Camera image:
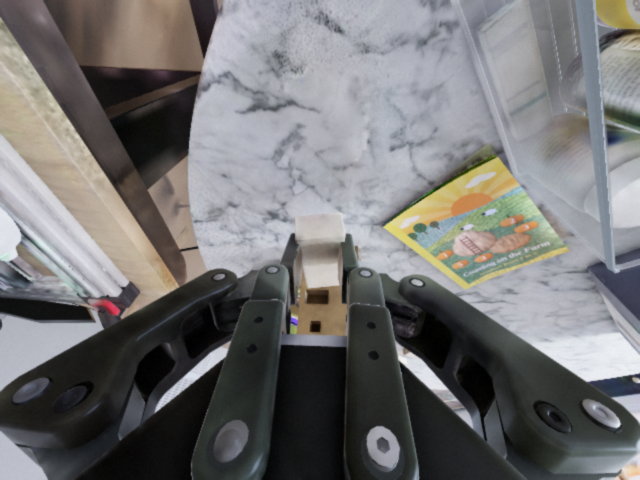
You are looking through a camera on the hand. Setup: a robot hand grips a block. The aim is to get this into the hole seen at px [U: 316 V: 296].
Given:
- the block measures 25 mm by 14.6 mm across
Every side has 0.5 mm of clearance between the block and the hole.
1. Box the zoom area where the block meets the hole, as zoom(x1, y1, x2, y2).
zoom(260, 200, 400, 340)
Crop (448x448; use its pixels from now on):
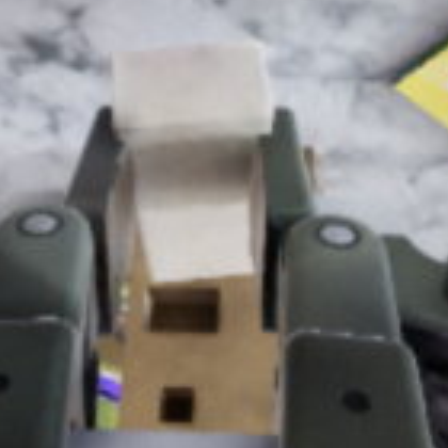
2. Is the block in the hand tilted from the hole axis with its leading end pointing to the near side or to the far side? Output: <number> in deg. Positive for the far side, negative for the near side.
0.0
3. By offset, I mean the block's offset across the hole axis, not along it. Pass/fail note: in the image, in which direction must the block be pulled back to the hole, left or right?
Left
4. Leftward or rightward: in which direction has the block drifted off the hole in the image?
Rightward
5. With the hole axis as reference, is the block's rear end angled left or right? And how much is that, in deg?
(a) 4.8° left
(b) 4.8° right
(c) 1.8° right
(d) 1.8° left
c
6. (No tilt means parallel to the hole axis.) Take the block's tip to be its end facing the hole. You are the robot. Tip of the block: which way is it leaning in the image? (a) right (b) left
b
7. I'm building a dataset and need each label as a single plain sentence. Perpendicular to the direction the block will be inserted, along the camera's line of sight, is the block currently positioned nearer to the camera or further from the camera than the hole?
It is positioned nearer to the camera.
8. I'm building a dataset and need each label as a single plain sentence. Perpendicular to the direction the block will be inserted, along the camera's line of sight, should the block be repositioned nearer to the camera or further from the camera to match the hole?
It should be repositioned further from the camera.
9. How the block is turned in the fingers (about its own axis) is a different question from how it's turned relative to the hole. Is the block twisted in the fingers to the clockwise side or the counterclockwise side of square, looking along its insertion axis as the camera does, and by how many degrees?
the counterclockwise side, 7.4 degrees
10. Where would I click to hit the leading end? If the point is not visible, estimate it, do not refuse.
(200, 250)
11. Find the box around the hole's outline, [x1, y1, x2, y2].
[142, 286, 219, 333]
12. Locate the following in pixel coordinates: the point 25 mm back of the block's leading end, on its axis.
(197, 209)
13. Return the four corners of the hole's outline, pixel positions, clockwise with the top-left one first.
(145, 286), (219, 288), (218, 333), (142, 331)
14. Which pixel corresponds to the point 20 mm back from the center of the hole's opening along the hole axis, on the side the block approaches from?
(176, 292)
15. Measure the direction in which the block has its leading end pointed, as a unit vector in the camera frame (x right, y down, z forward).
[0.03, 0.49, 0.87]
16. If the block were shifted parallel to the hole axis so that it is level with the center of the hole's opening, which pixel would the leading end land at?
(213, 332)
